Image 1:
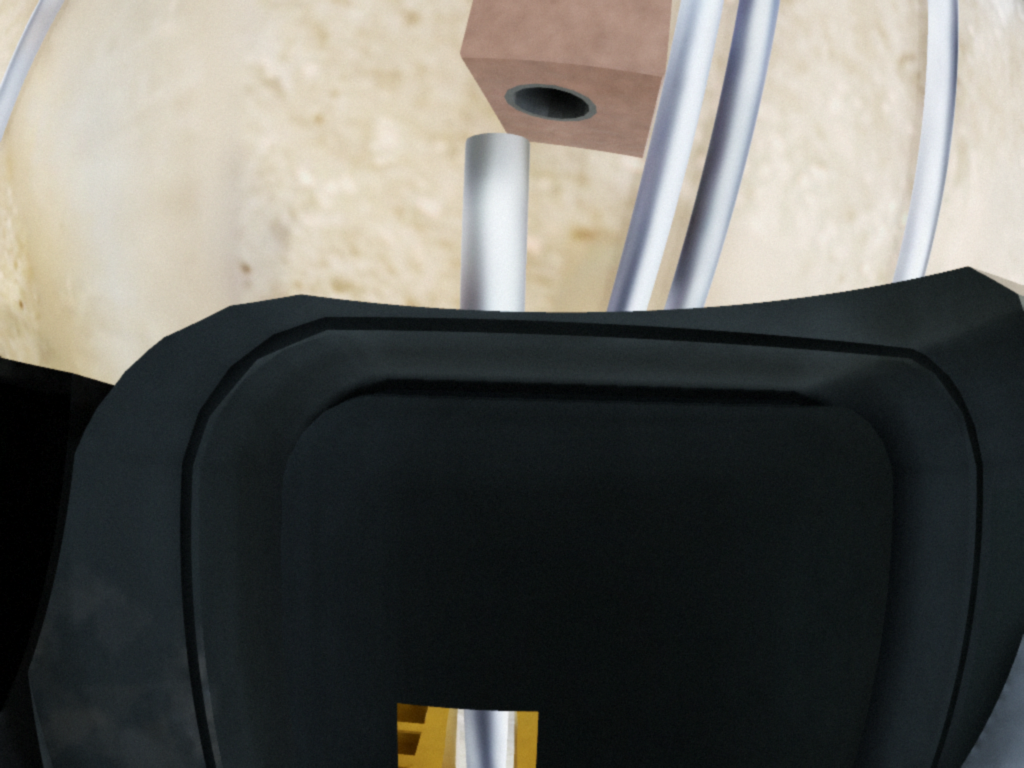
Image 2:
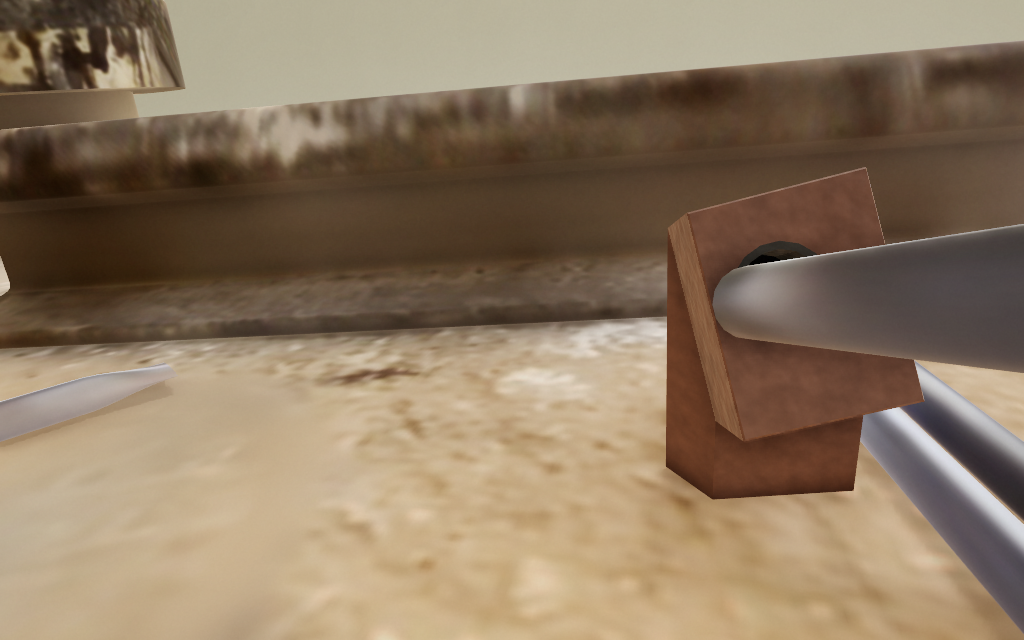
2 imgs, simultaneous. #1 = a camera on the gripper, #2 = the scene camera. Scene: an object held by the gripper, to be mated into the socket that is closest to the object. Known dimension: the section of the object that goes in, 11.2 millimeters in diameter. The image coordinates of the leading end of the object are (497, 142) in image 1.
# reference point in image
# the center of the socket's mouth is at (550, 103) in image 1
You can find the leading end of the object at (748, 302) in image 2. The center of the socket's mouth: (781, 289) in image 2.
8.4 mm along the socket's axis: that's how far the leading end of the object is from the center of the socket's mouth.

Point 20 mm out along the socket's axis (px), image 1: (532, 209)
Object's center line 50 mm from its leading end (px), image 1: (489, 420)
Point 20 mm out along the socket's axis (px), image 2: (833, 284)
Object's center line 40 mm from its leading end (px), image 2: (940, 299)
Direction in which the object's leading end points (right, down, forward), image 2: [-0.05, -0.02, 1.00]
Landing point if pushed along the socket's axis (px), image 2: (733, 303)
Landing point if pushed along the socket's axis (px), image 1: (505, 100)

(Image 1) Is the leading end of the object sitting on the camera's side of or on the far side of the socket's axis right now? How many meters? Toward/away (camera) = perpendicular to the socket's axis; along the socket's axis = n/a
Far side, 0.0021 m

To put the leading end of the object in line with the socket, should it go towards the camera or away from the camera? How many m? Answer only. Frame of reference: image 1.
Towards, 0.0021 m

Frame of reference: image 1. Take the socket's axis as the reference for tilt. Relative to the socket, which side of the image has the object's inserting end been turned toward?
Left

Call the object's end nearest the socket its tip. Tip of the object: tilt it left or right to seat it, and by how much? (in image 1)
Right by 8°

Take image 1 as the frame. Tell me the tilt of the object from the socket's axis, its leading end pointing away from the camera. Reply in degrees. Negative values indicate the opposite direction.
0

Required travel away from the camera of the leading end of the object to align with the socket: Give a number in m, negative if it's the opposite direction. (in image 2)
0.0080

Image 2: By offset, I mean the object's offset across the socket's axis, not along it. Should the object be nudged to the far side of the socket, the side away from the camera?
Yes

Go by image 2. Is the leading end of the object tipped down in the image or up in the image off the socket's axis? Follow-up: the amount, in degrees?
Up, 1 deg
